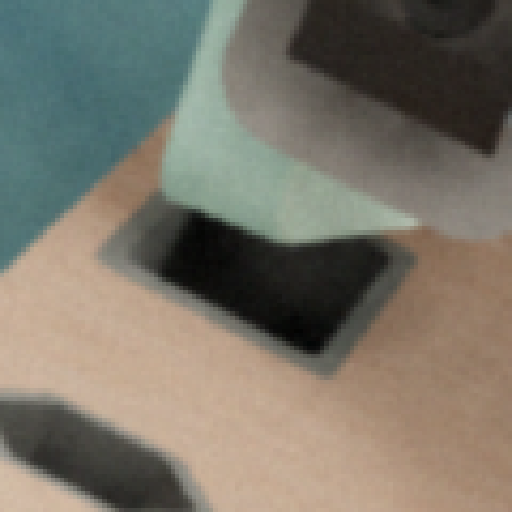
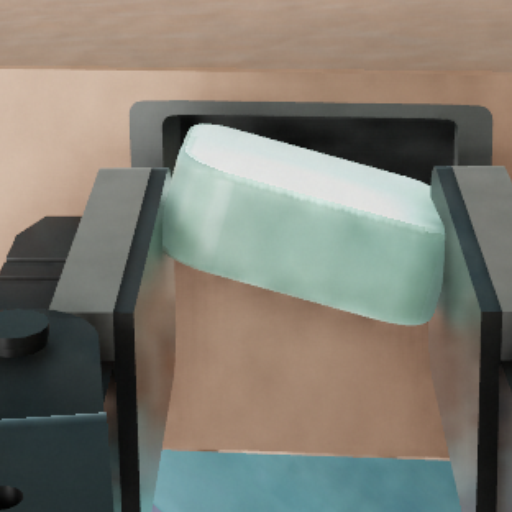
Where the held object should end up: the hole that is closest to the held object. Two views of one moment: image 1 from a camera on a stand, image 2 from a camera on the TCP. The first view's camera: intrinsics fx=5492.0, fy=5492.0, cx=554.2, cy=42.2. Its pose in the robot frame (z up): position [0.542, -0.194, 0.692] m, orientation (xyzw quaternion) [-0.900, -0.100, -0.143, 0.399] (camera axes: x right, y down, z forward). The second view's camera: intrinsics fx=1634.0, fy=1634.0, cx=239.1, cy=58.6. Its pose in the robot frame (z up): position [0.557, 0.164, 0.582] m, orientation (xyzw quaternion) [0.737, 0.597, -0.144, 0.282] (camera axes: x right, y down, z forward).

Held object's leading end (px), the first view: (295, 210)
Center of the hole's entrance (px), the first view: (263, 256)
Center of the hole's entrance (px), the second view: (309, 179)
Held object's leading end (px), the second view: (306, 196)
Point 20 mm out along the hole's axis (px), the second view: (296, 252)
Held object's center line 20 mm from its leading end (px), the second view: (307, 239)
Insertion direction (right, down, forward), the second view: [0.10, -0.27, 0.96]
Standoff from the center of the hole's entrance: 3.8 mm
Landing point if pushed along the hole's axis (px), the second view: (308, 184)
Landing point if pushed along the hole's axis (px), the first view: (270, 260)
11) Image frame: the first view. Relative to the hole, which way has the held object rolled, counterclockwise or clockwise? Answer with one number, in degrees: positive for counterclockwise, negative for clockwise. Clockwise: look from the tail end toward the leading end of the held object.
-16
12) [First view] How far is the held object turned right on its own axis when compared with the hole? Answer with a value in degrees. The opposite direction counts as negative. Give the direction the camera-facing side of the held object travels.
-16
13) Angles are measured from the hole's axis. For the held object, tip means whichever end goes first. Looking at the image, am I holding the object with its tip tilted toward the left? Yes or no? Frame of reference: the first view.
No
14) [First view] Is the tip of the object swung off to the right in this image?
Yes.
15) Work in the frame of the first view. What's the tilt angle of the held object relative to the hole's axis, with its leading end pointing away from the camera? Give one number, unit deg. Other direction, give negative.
-4
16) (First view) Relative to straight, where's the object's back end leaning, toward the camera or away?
It's leaning away from the camera.
